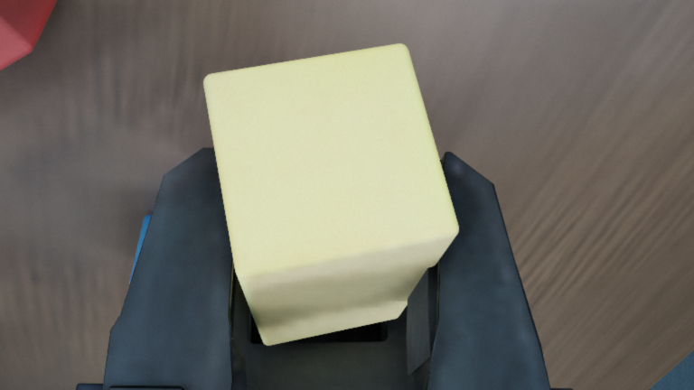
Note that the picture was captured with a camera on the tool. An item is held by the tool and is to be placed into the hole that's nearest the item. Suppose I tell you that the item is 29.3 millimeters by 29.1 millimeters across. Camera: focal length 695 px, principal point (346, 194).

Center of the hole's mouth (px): (317, 275)
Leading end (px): (318, 265)
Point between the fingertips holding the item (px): (331, 197)
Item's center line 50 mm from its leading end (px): (325, 181)
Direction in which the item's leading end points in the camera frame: [-0.06, 0.34, 0.94]
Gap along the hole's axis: 5 mm
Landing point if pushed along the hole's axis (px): (317, 274)

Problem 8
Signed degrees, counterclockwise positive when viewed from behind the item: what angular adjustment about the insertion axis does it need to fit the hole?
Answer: -11

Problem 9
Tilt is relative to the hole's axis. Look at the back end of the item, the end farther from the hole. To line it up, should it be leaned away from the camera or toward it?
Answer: Away

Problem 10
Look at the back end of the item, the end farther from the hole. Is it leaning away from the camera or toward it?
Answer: Toward it

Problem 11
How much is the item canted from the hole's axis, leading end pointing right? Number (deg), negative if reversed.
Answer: 1

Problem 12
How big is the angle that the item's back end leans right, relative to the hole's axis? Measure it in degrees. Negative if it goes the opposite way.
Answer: -1
